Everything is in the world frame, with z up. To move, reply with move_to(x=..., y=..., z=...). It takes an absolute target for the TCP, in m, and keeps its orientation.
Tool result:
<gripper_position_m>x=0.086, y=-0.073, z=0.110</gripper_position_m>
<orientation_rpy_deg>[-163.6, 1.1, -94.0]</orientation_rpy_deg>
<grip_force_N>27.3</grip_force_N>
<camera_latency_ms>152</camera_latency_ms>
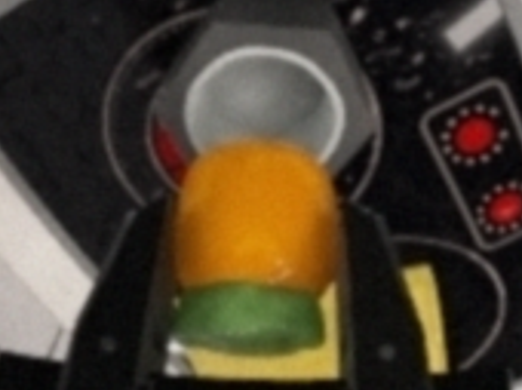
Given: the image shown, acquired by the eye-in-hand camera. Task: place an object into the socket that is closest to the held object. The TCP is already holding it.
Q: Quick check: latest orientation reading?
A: [-163.6, 1.1, -94.0]
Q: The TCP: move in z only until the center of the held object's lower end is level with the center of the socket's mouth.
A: move_to(x=0.086, y=-0.073, z=0.092)
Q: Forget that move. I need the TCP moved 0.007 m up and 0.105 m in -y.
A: move_to(x=0.086, y=-0.178, z=0.117)
